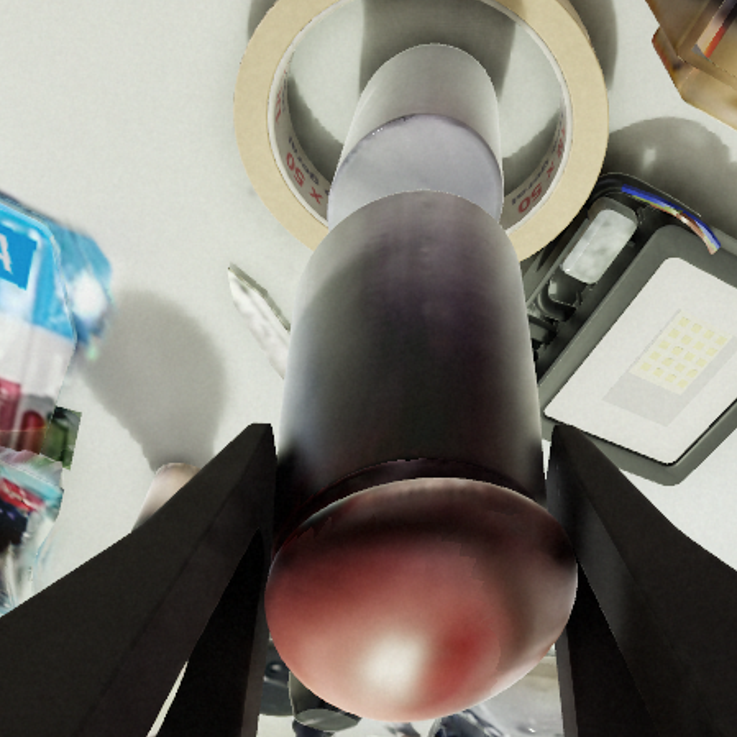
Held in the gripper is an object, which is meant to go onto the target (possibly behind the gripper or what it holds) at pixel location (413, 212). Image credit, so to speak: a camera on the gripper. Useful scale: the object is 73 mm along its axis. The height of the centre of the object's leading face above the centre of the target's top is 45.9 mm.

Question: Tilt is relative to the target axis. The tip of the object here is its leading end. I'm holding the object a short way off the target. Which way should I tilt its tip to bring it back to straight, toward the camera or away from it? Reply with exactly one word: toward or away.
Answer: toward
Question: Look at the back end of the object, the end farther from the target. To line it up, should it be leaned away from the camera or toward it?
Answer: Away
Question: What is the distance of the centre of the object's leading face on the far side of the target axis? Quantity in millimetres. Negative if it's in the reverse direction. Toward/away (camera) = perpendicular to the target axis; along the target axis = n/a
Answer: -6.6
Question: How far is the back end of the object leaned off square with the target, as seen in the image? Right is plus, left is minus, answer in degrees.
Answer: 4°
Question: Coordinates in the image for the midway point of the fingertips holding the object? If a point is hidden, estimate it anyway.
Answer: (412, 458)
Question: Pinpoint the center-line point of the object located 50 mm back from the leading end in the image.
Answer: (406, 524)
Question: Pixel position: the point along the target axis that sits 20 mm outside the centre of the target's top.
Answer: (407, 261)
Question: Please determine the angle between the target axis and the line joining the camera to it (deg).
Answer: 31°
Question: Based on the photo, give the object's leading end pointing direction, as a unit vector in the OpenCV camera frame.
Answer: [0.00, -0.56, 0.83]
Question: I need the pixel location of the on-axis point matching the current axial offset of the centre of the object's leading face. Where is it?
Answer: (397, 340)
